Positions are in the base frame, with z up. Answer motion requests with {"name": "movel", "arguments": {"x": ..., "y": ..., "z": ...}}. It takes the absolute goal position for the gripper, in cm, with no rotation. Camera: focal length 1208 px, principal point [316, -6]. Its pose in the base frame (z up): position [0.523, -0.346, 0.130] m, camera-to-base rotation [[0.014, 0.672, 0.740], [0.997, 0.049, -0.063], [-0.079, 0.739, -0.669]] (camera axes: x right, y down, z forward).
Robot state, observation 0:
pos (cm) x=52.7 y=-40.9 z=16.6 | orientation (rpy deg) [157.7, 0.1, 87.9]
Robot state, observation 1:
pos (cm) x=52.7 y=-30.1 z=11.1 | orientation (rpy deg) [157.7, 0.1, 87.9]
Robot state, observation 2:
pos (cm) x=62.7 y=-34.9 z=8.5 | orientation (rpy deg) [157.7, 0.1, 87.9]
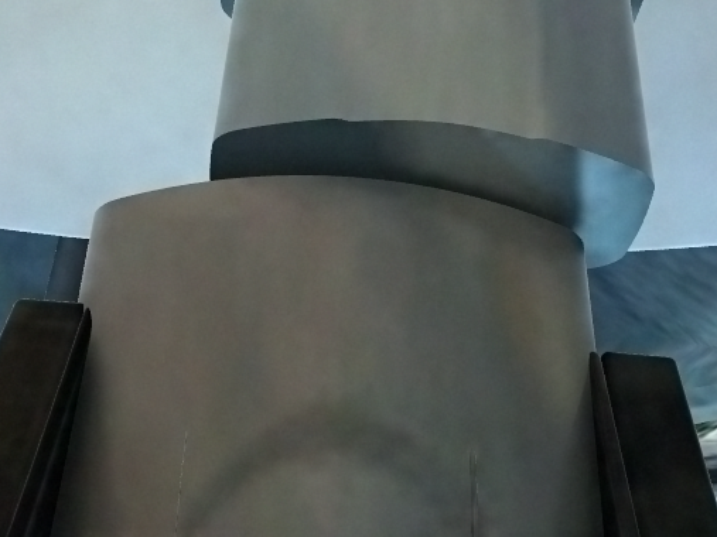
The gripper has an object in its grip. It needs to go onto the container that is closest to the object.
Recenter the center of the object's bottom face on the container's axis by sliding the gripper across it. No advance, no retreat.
{"name": "movel", "arguments": {"x": 62.0, "y": -34.1, "z": 8.5}}
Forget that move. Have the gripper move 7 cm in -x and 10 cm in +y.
{"name": "movel", "arguments": {"x": 55.7, "y": -24.9, "z": 8.5}}
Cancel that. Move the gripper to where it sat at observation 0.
{"name": "movel", "arguments": {"x": 52.7, "y": -40.9, "z": 16.6}}
